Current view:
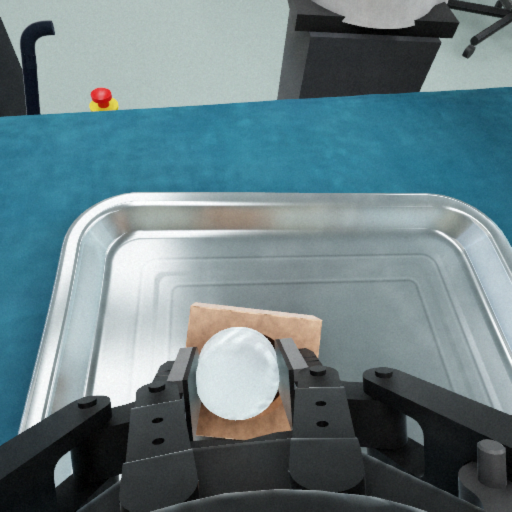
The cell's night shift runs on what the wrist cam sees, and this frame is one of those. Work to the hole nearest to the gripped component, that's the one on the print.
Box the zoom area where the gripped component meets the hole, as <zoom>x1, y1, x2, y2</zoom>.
<zoom>130, 260, 340, 470</zoom>
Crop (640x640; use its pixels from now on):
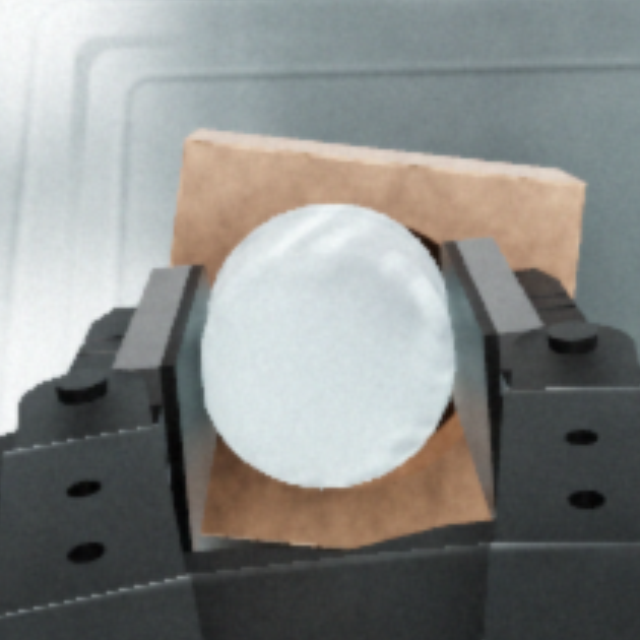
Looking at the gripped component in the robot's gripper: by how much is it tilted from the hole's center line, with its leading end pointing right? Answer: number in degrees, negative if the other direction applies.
-2
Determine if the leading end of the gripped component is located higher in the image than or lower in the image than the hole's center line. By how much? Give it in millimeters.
6 mm higher
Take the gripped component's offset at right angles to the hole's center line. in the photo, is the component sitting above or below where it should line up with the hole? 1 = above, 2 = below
1
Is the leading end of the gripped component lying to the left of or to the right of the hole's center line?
Left
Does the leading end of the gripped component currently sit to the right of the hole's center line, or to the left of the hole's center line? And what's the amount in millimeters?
4 mm left
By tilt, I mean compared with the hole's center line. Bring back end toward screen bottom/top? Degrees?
Toward screen top, 8°
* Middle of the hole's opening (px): (358, 351)
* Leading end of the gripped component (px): (328, 319)
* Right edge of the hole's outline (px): (491, 350)
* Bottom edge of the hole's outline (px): (358, 487)
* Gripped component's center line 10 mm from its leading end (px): (331, 347)
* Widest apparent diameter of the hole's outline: 269 px
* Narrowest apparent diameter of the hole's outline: 263 px
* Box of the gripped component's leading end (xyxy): [207, 202, 448, 433]
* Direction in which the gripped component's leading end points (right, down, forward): [-0.07, -0.10, 0.99]
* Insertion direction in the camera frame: [-0.04, 0.04, 1.00]
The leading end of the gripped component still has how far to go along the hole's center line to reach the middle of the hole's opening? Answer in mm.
Can't tell exactly when looking along the axis: roughly 0 to 13 mm. A side view would help.
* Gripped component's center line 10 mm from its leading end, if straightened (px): (328, 336)
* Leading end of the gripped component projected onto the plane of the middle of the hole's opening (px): (328, 310)
